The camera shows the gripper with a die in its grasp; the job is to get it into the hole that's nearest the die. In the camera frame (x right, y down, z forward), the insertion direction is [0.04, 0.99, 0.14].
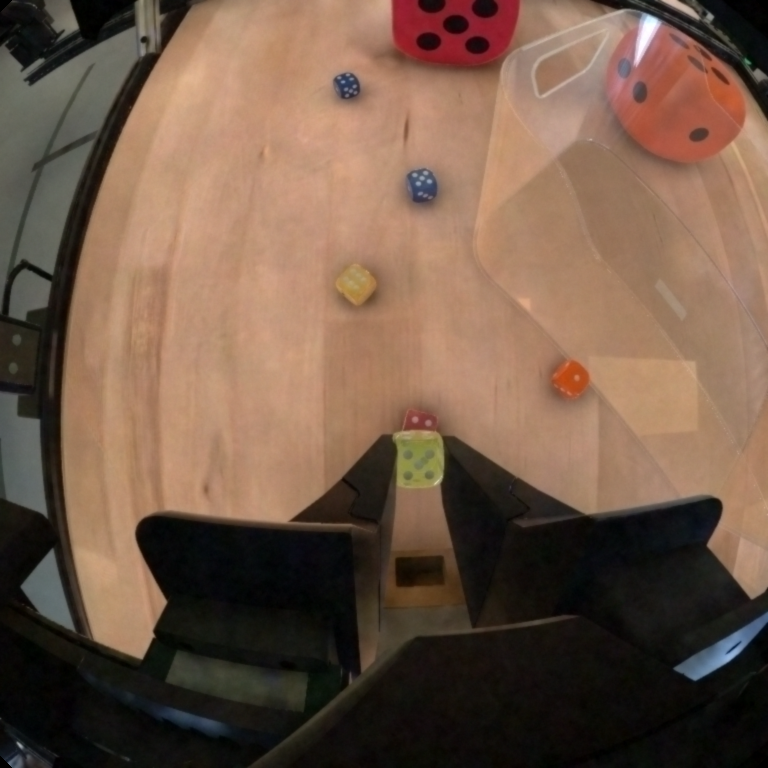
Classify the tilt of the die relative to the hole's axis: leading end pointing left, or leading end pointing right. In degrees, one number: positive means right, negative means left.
-0.7
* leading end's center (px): (416, 480)
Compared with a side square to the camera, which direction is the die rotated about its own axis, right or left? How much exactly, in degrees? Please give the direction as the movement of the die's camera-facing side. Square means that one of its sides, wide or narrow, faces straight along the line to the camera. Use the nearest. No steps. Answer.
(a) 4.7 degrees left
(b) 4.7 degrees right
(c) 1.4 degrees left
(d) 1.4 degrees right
b
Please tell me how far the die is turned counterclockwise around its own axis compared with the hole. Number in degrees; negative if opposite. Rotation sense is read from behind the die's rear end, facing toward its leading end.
0.9
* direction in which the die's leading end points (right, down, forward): [0.02, 1.00, 0.08]
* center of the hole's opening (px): (421, 570)
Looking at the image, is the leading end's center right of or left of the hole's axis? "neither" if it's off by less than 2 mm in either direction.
neither
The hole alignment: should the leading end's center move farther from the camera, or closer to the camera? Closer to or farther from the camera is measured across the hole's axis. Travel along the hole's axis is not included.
farther
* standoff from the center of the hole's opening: 37.9 mm
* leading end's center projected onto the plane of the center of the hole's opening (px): (416, 580)
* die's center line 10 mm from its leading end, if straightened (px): (416, 448)
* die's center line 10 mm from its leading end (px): (416, 447)
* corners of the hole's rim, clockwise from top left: (395, 557), (443, 555), (449, 584), (395, 587)
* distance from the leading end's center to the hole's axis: 6.2 mm
